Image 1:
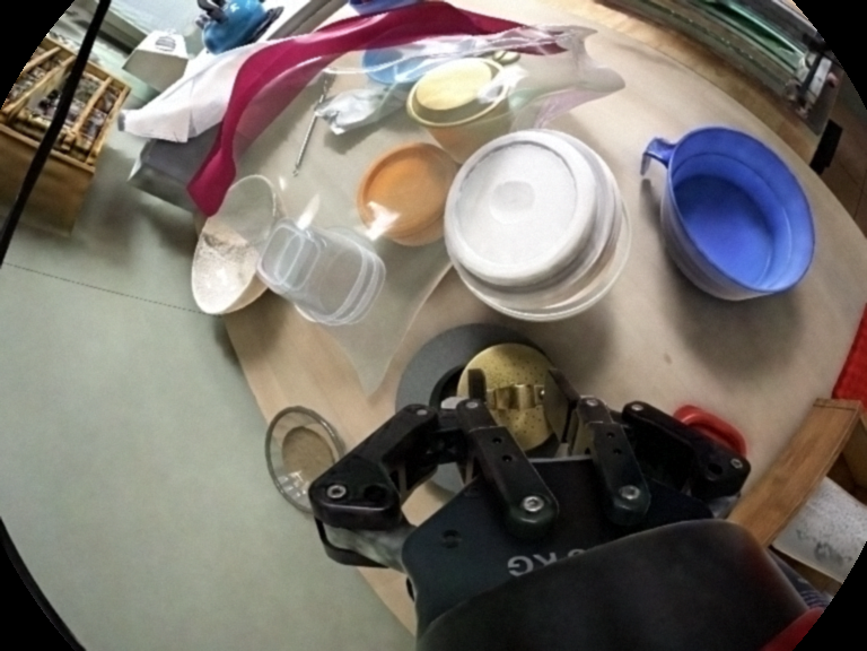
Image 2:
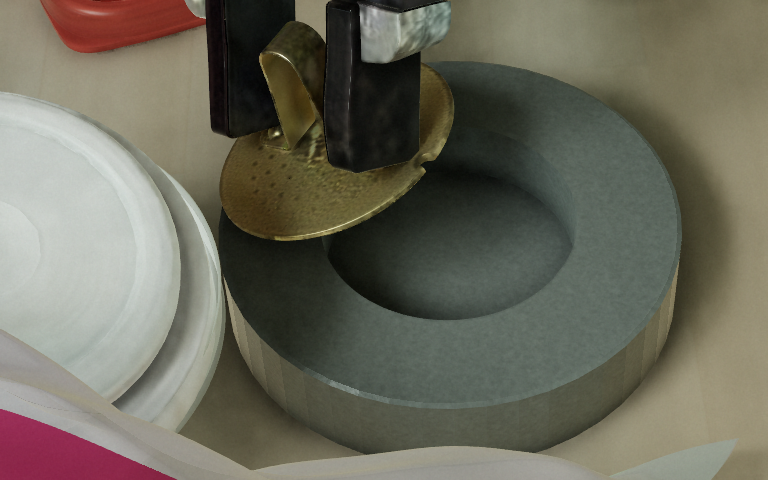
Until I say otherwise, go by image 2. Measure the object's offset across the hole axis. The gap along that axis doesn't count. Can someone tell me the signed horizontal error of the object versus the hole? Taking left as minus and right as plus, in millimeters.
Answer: -24.5 mm

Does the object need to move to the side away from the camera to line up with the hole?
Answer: No

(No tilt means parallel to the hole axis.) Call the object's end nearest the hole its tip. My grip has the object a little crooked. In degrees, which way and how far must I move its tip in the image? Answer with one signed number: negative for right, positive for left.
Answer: 20°

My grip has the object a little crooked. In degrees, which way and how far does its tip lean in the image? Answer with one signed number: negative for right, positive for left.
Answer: -20°

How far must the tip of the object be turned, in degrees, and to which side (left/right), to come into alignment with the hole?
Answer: 20 degrees, left

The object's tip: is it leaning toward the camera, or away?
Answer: toward

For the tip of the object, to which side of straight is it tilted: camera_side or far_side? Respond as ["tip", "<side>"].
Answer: ["tip", "camera_side"]
